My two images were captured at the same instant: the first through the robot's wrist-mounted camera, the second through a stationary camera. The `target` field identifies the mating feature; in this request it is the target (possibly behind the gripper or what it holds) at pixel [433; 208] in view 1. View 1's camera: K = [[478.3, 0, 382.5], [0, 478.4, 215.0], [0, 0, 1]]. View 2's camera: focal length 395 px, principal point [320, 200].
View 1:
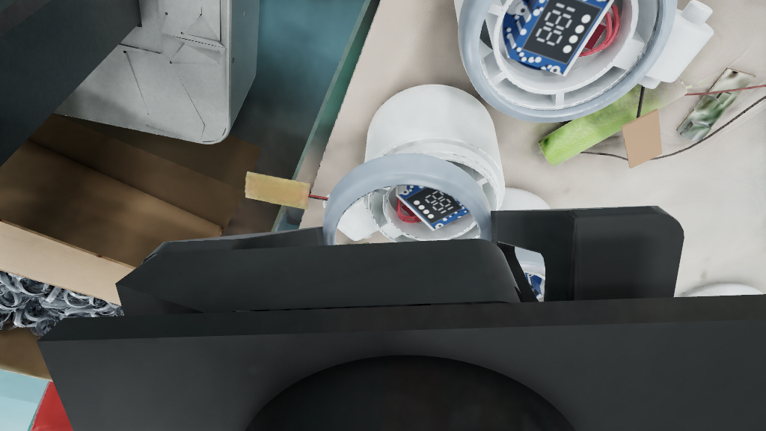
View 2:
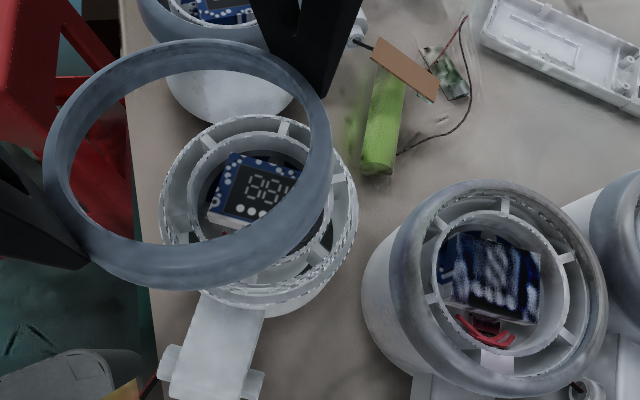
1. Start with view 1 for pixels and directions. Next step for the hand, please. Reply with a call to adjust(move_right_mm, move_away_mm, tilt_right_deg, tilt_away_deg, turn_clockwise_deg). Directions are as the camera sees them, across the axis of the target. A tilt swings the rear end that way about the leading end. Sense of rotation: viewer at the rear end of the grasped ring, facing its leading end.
adjust(10.0, 8.7, -1, 8, 0)
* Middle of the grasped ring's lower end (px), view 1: [406, 226]
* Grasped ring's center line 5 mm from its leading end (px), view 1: [406, 235]
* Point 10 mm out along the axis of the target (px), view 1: [434, 227]
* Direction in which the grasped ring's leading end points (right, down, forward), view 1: [0.04, -0.59, 0.81]
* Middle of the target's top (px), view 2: [261, 193]
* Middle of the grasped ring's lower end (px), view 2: [202, 161]
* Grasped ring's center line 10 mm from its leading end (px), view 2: [191, 134]
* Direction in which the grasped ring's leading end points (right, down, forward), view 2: [-0.04, 0.47, 0.88]
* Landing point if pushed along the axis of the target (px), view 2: [211, 190]
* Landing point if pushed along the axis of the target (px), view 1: [407, 193]
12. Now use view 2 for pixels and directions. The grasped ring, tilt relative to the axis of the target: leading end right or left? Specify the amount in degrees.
3° right
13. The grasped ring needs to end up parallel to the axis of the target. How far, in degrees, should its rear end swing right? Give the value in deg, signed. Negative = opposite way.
3
